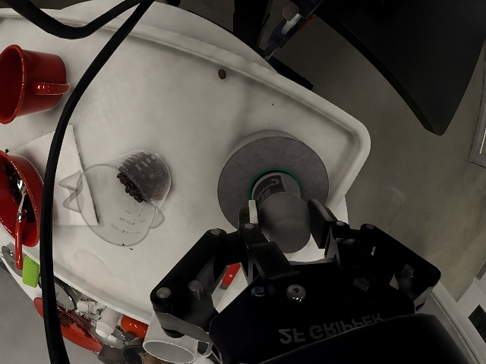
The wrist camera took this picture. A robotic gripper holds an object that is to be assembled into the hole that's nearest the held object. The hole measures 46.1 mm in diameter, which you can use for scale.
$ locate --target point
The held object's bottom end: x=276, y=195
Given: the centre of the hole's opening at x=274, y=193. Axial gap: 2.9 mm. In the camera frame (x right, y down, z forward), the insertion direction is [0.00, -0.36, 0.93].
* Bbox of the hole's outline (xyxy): [250, 170, 298, 215]
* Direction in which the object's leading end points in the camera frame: [0.00, -0.34, 0.94]
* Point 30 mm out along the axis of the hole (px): x=279, y=209
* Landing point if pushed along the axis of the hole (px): x=275, y=194
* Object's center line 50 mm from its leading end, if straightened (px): x=285, y=224
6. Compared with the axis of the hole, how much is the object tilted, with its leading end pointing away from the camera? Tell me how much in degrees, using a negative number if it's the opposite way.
1
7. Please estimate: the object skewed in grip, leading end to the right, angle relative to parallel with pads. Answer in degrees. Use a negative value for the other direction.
0
